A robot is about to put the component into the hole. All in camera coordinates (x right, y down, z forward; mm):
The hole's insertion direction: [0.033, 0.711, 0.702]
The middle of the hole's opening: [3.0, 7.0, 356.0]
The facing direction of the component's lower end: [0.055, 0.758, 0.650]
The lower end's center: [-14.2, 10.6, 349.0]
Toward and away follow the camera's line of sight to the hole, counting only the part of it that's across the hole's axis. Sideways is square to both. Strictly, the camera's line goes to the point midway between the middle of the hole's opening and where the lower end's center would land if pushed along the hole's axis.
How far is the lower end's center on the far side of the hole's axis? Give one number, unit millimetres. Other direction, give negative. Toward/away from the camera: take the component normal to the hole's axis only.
-6.6
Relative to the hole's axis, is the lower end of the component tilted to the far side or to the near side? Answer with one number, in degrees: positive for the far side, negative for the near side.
-4.1
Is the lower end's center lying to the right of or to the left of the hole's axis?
left
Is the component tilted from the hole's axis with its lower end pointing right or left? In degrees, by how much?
1.0° right
